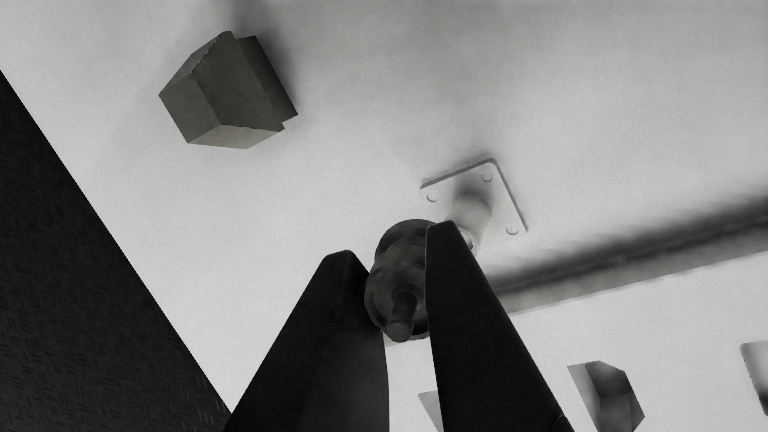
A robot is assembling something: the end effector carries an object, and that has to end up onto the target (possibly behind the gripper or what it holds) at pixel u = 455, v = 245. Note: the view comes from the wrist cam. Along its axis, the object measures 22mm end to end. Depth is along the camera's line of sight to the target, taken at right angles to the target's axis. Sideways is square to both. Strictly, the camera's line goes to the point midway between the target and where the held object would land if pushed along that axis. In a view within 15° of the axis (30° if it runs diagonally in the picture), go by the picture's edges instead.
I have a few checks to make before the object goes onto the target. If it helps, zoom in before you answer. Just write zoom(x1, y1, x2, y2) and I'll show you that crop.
zoom(300, 160, 490, 350)
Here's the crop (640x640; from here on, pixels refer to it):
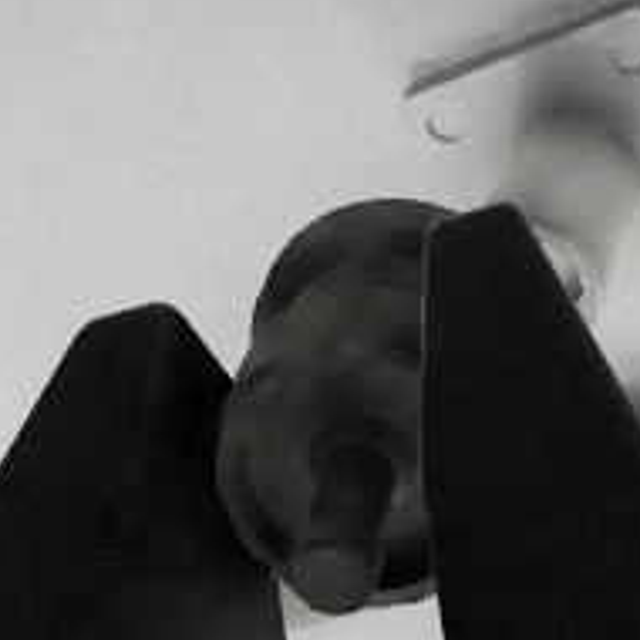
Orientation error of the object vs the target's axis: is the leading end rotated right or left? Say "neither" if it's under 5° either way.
left
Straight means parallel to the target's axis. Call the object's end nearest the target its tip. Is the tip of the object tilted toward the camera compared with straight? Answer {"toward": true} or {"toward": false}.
{"toward": false}
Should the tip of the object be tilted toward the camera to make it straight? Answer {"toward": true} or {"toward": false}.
{"toward": true}
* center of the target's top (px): (523, 289)
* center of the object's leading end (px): (401, 325)
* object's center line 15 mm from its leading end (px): (357, 482)
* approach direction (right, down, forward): [0.34, -0.40, 0.85]
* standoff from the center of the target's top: 7.3 mm
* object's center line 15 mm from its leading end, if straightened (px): (305, 485)
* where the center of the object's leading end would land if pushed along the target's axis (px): (438, 263)
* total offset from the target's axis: 4.8 mm
